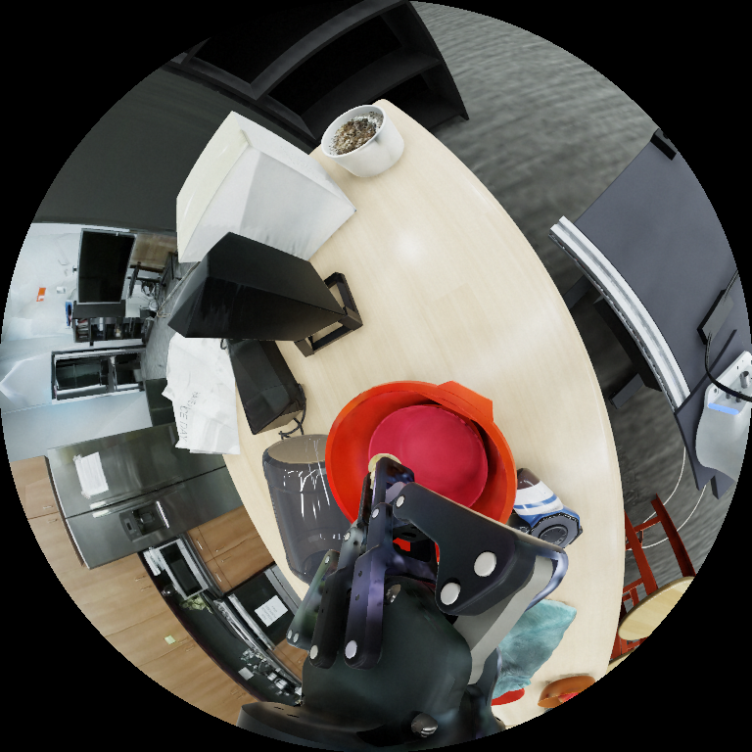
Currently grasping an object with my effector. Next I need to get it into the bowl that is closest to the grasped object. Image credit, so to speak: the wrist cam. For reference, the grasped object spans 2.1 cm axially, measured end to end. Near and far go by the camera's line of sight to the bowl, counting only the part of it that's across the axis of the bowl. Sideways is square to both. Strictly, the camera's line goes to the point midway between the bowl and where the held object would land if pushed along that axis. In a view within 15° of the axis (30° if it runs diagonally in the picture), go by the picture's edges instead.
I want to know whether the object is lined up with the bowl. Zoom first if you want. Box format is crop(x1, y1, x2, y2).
crop(170, 150, 620, 600)
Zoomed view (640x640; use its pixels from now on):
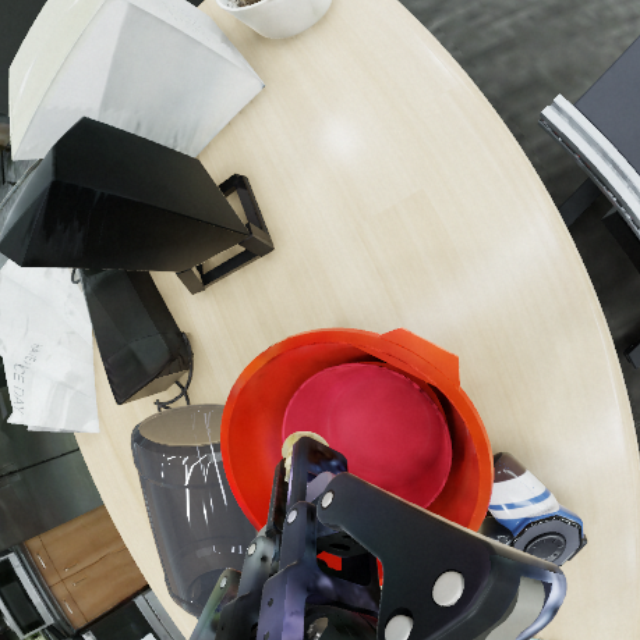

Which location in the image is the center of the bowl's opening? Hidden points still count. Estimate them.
(337, 478)

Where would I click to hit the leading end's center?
(306, 452)

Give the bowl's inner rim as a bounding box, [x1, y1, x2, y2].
[227, 344, 478, 579]

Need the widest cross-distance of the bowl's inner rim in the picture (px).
264 px

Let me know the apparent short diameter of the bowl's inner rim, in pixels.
221 px

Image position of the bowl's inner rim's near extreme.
(430, 381)

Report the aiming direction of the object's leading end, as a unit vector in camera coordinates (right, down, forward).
[0.24, -0.20, 0.95]

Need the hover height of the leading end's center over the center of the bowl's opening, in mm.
20.5 mm

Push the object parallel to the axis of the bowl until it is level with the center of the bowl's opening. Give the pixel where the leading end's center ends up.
(326, 435)

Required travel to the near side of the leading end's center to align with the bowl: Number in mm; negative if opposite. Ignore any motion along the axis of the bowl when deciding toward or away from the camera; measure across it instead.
-14.3

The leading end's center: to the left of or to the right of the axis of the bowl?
left

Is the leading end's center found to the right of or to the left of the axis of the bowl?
left

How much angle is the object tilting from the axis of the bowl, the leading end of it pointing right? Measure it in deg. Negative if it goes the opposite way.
-15.1

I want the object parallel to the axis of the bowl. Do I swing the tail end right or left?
left

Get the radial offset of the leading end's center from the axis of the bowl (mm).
23.6 mm
